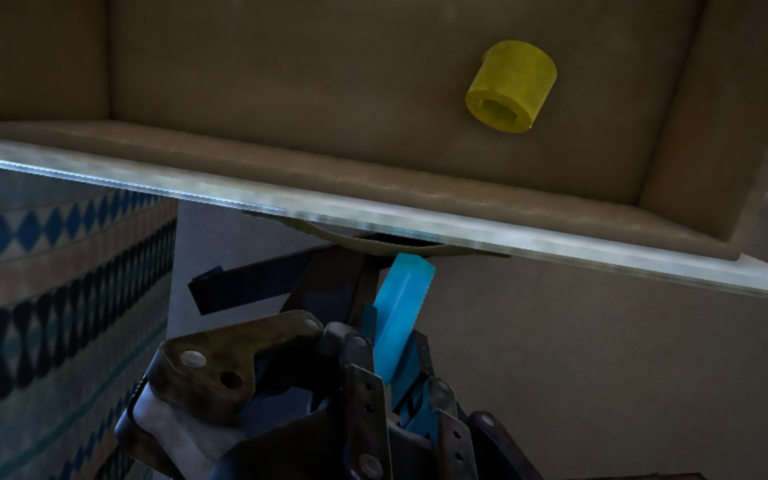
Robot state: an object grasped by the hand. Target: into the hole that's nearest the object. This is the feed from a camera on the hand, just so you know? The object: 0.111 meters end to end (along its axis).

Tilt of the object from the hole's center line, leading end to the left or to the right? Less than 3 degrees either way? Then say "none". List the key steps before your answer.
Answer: Leading end at (416, 263)
50 mm back along its center line: (377, 355)
If it were straight, that would be at (368, 353)
The difference has a component of 8.0 px to the right
At about 2.14 px/mm, that's 8.0 / 2.14 = 3.7 mm
Its rear end leans asin(3.7 / 50) = 4° that way, so its leading end points to the left
=> left
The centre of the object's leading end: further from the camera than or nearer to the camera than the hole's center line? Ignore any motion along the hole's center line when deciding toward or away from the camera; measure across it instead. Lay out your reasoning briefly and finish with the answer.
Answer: Leading end at (416, 263), hole at (497, 112)
Gap along the axis ≈ 91.3 mm
Pushed straight in, it lands at (498, 110)
Its miss has a component of 2.4 px nearer to the camera
Scale that way ≈ 0.93 px/mm
Offset = 2.4 / 0.93 = 2.6 mm
=> nearer
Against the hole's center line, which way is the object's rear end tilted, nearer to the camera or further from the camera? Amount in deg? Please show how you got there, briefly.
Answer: If it were straight, the object would be seen about 85° from end-on
It's seen about 64° from end-on
Its rear end leans 85 - 64 = 21° nearer to the camera, so its leading end points further from the camera
=> 21 degrees nearer
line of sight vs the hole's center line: 63 degrees
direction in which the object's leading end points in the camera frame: [0.39, -0.80, 0.46]
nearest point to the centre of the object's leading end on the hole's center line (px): (416, 263)
